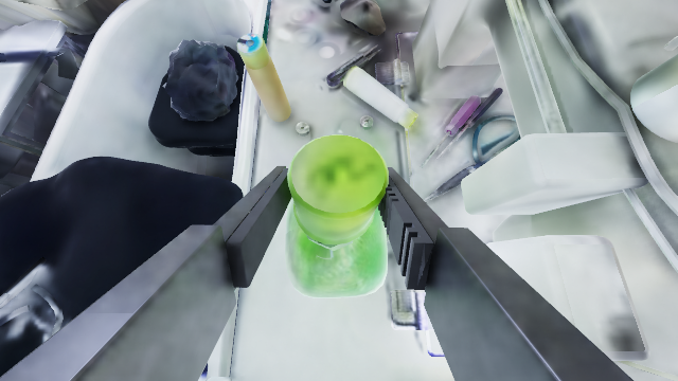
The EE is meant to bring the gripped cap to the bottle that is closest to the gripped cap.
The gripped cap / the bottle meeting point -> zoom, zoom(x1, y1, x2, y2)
zoom(230, 150, 380, 300)
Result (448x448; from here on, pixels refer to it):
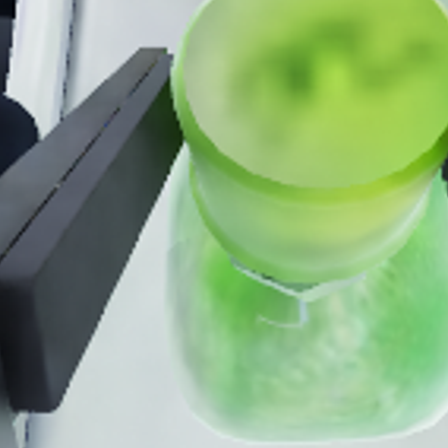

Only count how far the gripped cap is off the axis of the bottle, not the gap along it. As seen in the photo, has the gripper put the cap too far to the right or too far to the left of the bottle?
It has put it too far to the right.

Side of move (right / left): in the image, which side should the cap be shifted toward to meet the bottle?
Left

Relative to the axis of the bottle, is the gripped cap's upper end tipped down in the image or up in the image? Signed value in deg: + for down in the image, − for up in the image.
-10

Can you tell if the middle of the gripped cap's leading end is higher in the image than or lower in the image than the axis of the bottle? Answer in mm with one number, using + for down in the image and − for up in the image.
-3.0

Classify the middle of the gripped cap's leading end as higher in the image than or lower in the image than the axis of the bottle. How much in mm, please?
3.0 mm higher

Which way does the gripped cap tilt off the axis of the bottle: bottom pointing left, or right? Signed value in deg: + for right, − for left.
-2

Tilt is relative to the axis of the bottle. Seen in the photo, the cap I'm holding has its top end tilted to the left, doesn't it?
No
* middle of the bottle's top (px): (300,195)
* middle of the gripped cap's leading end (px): (311,165)
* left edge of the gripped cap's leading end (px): (190,164)
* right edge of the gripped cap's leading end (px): (432,166)
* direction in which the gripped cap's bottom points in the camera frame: [-0.01, 0.46, 0.89]

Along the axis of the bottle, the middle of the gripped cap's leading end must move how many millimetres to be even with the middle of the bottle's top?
Hard to tell from nearly end-on: probably 3 to 16 mm. A side view would settle it.
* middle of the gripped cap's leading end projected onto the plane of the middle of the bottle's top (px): (313,176)
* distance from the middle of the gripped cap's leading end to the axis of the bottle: 3.7 mm
